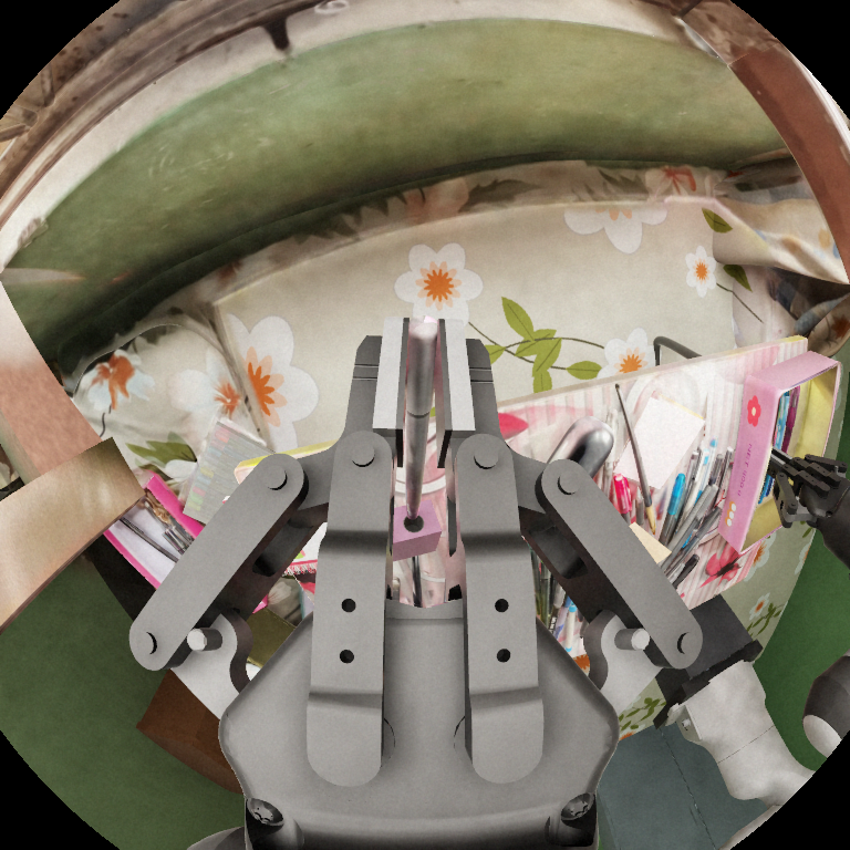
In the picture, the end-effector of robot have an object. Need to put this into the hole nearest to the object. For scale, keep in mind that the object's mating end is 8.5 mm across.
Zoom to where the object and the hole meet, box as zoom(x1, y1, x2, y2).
zoom(370, 480, 490, 600)
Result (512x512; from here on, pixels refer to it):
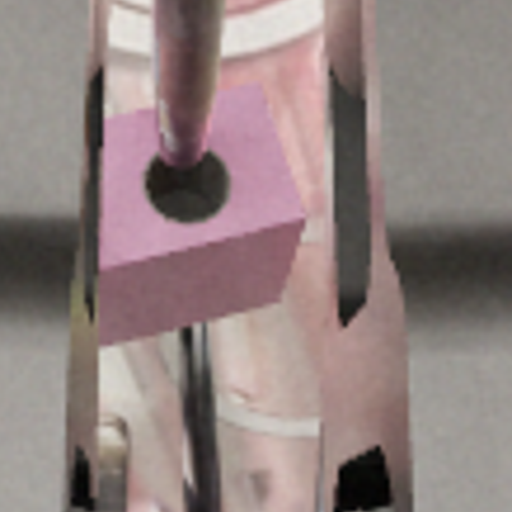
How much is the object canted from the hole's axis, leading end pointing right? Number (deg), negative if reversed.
1
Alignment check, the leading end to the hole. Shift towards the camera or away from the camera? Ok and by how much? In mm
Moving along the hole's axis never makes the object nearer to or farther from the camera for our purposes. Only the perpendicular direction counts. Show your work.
Leading end at (181, 149), hole at (187, 183)
Gap along the axis ≈ 11.3 mm
Pushed straight in, it lands at (177, 177)
Its miss has a component of 4.4 px away from the camera
Scale that way ≈ 5.73 px/mm
Offset = 4.4 / 5.73 = 0.8 mm
=> 0.8 mm towards
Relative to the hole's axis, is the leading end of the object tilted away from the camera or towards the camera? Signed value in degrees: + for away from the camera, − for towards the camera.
4
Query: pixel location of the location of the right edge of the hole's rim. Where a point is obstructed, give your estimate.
(228, 188)
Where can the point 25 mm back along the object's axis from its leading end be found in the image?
(184, 90)
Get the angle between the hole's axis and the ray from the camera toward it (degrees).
23
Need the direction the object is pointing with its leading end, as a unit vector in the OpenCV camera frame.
[-0.05, 0.55, 0.83]
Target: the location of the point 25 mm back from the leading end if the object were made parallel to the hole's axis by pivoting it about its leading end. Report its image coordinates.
(189, 78)
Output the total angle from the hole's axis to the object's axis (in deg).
5
